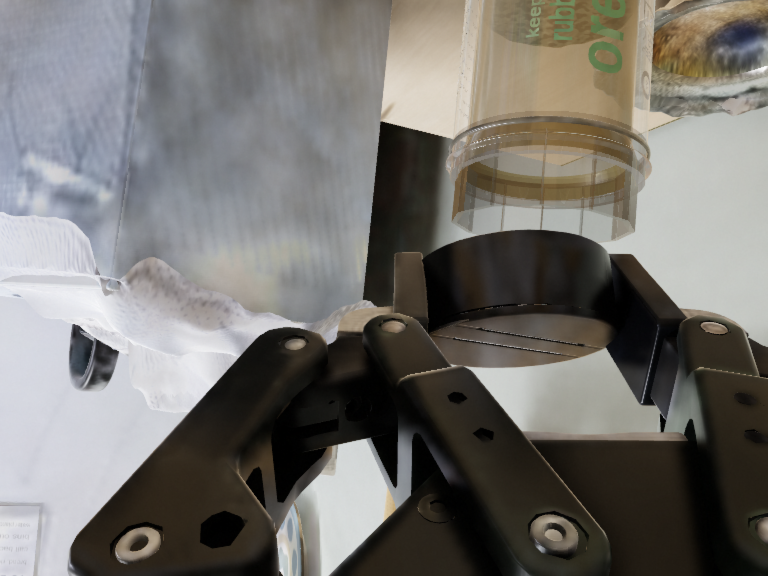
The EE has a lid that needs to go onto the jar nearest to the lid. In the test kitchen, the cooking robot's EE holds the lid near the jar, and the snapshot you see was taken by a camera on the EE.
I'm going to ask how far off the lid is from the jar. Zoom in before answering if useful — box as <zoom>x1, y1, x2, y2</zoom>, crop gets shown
<zoom>338, 20, 768, 450</zoom>
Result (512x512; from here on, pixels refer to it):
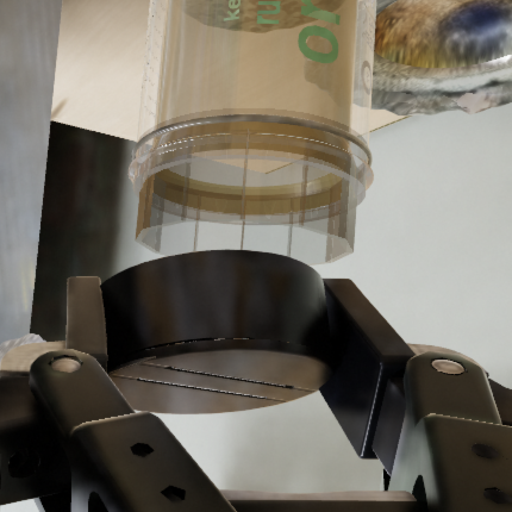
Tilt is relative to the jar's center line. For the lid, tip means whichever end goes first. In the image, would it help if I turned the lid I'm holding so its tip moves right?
Yes
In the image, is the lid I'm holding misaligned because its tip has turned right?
No
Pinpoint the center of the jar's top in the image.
[240, 247]
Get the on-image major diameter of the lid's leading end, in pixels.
235
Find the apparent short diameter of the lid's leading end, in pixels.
87
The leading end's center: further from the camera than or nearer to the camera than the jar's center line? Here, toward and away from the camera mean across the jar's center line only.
further
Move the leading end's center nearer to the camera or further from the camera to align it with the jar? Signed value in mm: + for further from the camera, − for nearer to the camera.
-9
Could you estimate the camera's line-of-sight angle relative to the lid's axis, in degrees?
68
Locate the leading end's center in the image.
[203, 299]
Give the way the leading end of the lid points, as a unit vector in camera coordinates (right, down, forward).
[-0.01, -0.93, 0.36]
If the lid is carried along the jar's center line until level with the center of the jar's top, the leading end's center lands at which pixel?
[207, 254]
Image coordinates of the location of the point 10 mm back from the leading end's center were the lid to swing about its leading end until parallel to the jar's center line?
[199, 344]
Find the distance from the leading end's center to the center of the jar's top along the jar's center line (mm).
10
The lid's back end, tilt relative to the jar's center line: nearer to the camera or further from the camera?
nearer
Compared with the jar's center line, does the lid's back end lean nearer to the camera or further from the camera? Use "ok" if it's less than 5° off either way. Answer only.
nearer
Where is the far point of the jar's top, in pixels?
[236, 268]
